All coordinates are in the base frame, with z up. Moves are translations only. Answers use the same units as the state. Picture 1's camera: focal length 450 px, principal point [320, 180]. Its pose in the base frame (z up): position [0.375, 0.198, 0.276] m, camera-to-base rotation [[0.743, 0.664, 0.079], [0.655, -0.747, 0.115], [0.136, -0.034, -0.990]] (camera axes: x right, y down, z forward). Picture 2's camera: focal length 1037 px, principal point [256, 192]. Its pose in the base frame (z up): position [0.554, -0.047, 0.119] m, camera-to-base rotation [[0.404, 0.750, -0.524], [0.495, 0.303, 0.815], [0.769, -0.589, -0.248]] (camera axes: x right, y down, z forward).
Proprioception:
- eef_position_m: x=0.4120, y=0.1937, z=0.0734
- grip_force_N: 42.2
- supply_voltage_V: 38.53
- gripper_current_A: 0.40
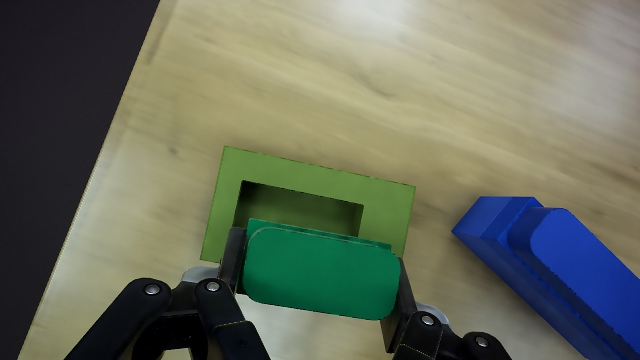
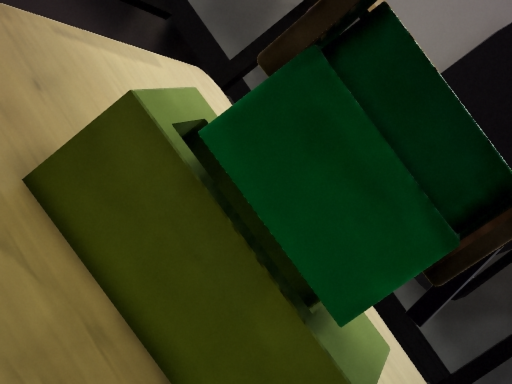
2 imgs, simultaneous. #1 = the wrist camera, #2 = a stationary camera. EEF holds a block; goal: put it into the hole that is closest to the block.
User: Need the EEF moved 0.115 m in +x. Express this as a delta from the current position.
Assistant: x=0.1150, y=0.0000, z=0.0000
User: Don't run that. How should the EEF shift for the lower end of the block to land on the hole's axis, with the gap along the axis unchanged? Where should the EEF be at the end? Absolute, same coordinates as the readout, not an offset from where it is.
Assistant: x=0.3983, y=0.2044, z=0.0734
